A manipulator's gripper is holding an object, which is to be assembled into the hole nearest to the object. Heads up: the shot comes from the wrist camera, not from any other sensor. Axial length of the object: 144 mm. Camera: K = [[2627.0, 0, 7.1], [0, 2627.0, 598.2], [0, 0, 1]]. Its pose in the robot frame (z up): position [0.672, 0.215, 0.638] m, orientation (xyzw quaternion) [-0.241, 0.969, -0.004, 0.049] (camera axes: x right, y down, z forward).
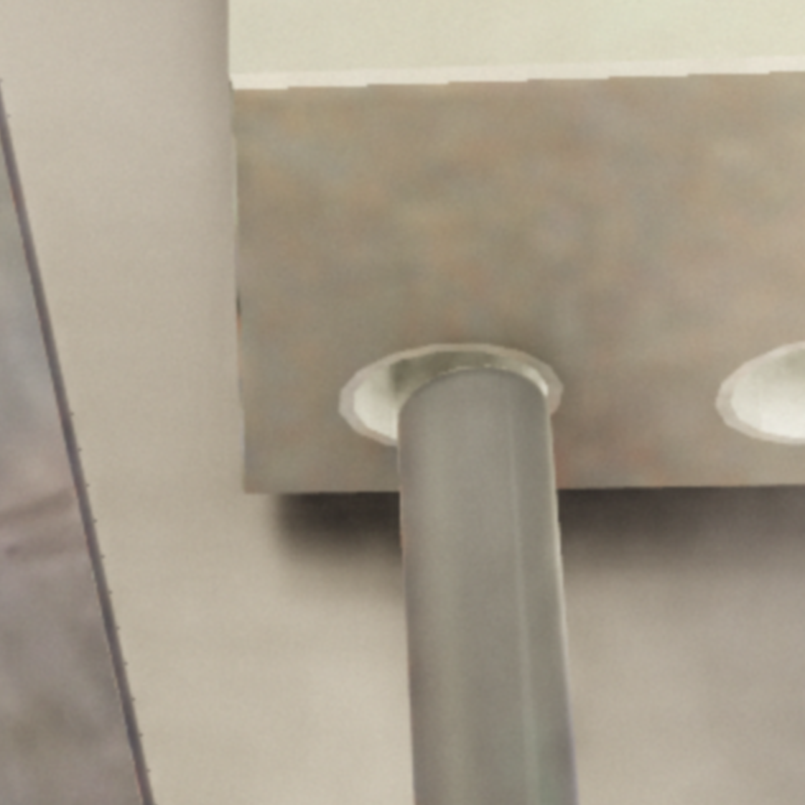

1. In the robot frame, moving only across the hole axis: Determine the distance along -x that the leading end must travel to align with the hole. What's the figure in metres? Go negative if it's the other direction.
-0.0010

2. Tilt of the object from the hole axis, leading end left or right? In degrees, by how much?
Left, 1 deg

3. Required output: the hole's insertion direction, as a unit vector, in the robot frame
[0.43, -0.80, -0.41]

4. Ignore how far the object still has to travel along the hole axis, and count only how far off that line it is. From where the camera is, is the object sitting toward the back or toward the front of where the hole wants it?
front

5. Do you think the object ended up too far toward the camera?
Yes

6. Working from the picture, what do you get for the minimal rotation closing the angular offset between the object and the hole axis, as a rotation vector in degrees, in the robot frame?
[-1, 0, 0]

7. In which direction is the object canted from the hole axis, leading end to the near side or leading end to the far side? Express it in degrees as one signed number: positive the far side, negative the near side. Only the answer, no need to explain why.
1
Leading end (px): (472,393)
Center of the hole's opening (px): (449,399)
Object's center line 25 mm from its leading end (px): (492,696)
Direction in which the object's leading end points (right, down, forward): [0.02, -0.89, 0.45]
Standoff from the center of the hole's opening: 0.0006 m
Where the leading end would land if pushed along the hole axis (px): (472,386)
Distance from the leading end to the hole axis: 0.0024 m
